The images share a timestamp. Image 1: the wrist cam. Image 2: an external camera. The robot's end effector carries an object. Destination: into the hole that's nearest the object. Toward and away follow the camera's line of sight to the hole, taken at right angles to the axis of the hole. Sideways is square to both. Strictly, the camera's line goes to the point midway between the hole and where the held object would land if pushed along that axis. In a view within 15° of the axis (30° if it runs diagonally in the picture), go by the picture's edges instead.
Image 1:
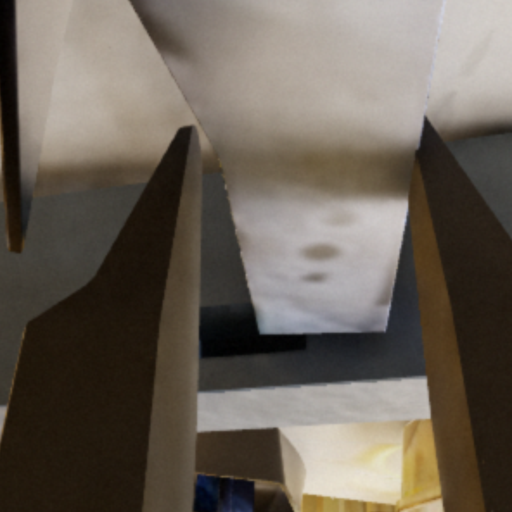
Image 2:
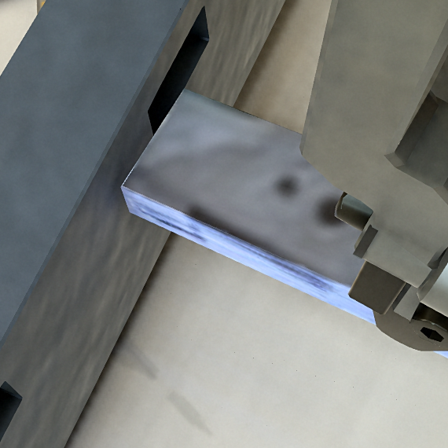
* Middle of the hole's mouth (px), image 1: (240, 328)
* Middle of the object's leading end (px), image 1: (320, 311)
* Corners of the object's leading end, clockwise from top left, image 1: (259, 290), (382, 287), (385, 333), (258, 335)
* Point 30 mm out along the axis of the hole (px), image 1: (196, 253)
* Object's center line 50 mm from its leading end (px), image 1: (304, 165)
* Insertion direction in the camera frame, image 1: [0.25, 0.48, 0.84]
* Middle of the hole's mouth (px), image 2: (180, 73)
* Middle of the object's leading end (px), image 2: (155, 148)
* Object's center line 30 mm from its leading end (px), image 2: (308, 209)
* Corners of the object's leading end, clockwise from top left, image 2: (183, 85), (190, 116), (127, 212), (116, 184)
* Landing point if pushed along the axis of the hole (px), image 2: (144, 145)
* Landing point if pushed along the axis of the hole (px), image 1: (322, 316)

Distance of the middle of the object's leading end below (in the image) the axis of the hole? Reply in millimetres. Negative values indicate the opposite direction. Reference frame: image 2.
14.1

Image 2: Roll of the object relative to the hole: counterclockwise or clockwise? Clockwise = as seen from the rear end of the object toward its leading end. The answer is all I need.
Clockwise

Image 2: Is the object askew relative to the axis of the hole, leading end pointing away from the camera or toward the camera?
Away

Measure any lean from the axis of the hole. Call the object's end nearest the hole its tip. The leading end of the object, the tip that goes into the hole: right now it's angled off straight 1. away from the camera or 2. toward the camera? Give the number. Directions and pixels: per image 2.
1

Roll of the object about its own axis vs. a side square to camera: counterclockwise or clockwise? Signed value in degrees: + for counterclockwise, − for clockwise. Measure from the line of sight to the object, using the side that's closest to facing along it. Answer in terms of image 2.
-28

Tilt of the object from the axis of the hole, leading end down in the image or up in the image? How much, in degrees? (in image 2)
Up, 3 degrees

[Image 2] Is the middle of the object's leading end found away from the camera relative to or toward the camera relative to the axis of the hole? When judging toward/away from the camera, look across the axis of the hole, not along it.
Toward

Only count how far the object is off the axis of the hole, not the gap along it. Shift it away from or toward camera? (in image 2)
Away

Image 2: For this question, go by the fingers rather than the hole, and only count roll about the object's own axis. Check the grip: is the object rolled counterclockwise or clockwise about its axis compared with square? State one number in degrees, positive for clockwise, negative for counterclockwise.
1
